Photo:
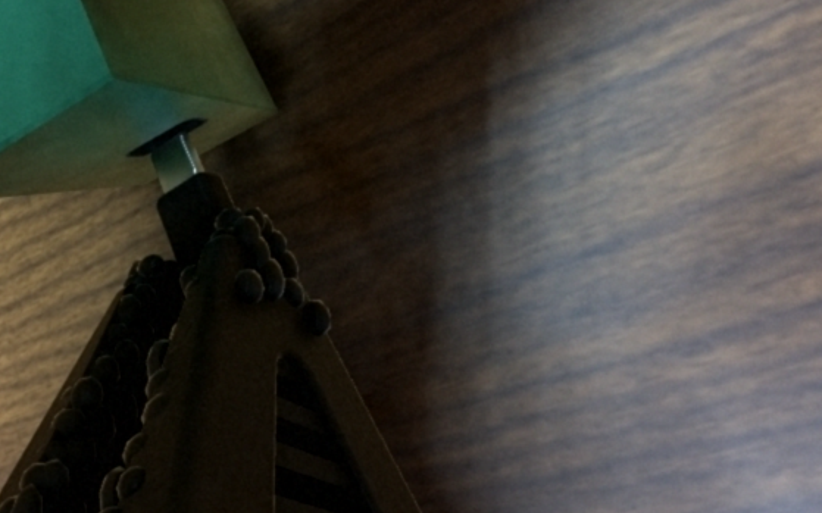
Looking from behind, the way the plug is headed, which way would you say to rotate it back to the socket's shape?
Clockwise.
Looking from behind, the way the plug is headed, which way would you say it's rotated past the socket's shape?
Counterclockwise.
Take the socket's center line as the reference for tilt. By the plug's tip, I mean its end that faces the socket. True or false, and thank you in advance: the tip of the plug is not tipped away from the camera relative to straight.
False
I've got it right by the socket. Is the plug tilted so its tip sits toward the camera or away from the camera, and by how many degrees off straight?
Tip away from the camera, 6°
